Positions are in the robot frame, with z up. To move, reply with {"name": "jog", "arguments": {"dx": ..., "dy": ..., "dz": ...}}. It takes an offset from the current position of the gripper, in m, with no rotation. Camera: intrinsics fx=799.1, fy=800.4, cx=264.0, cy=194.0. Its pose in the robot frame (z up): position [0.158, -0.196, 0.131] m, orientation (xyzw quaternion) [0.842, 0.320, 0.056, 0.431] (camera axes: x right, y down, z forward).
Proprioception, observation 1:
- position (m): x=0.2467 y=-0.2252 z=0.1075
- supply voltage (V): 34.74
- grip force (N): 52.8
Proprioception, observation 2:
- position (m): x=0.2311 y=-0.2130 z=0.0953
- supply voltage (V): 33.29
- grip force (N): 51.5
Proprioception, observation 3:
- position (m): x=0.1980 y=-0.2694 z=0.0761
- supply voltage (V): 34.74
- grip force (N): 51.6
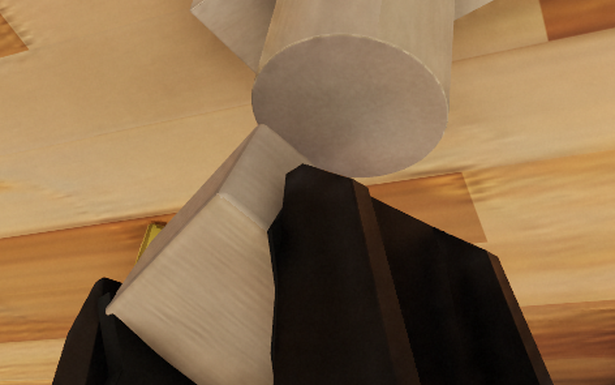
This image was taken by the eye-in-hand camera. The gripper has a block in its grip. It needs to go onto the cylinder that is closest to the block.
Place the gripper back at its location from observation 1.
{"name": "jog", "arguments": {"dx": 0.0487, "dy": 0.0442, "dz": 0.0314}}
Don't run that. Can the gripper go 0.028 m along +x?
{"name": "jog", "arguments": {"dx": 0.0280, "dy": 0.0000, "dz": 0.0000}}
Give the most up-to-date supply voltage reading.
34.74 V
